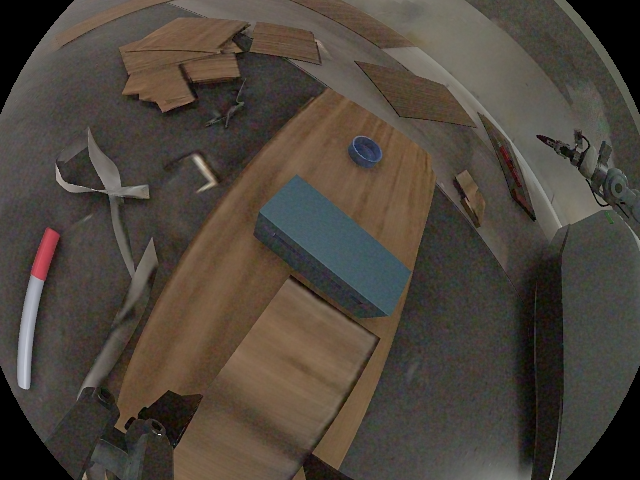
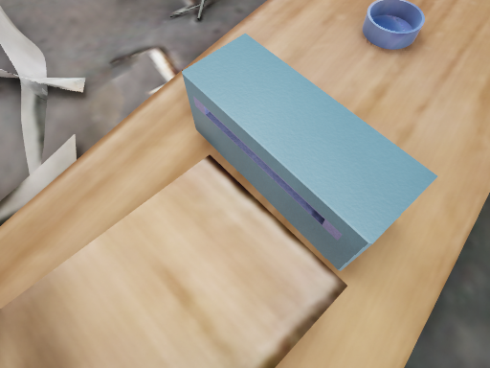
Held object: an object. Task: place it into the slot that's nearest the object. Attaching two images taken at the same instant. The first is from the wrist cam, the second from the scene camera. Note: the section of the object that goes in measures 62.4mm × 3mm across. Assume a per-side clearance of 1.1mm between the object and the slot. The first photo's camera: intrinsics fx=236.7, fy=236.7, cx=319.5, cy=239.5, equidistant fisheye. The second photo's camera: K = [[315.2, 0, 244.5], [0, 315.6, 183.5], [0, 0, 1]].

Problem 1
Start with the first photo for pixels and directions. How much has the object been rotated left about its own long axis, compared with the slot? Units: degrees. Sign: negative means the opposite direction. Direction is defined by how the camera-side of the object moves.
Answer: 3
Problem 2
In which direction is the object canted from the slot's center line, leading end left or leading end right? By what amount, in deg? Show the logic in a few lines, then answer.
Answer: Leading end at (337, 309)
50 mm back along its center line: (285, 388)
If it were straight, that would be at (284, 387)
The difference has a component of 1.9 px right
At about 2.02 px/mm, that's 1.9 / 2.02 = 0.9 mm
Its rear end leans asin(0.9 / 50) = 1° that way, so its leading end points left
Answer: 1° left
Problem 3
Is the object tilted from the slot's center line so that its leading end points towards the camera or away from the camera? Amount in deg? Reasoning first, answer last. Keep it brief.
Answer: If it were straight, the object would be seen about 74° from end-on
It's seen about 73° from end-on
Its rear end leans 74 - 73 = 1° towards the camera, so its leading end points away from the camera
Answer: 1° away
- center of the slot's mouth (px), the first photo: (318, 271)
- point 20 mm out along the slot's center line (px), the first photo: (298, 299)
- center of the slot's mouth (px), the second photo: (258, 161)
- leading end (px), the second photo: (270, 213)
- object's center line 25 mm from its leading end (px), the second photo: (211, 266)
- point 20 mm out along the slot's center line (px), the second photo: (216, 193)
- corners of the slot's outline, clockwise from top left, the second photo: (204, 106), (325, 219), (321, 224), (205, 114)
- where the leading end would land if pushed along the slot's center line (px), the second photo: (297, 190)
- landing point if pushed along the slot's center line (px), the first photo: (348, 290)
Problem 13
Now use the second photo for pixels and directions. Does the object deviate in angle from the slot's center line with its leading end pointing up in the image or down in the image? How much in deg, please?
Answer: 1° up
